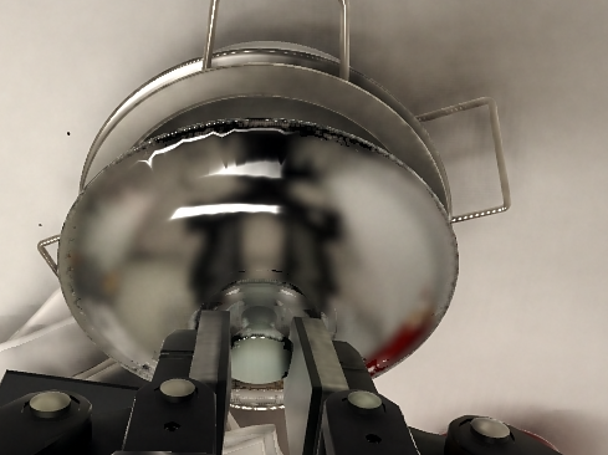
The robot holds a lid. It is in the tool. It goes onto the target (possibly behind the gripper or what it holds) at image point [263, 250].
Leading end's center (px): (259, 292)
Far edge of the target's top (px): (252, 379)
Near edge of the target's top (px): (278, 63)
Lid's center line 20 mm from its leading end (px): (258, 356)
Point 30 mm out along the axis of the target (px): (257, 323)
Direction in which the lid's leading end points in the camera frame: [-0.01, -0.70, 0.72]
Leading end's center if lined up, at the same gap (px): (260, 287)
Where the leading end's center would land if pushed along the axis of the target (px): (262, 254)

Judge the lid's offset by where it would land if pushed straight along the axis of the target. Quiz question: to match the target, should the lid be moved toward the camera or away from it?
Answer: Toward it

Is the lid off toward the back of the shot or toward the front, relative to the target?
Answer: Toward the back

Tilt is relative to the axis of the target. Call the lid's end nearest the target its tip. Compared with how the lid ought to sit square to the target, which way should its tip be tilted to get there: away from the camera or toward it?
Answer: Away from the camera

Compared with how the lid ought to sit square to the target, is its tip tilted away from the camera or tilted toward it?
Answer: Toward it

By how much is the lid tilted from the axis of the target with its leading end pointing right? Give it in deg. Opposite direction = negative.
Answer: -3

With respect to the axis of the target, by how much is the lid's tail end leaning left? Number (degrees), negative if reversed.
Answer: -3
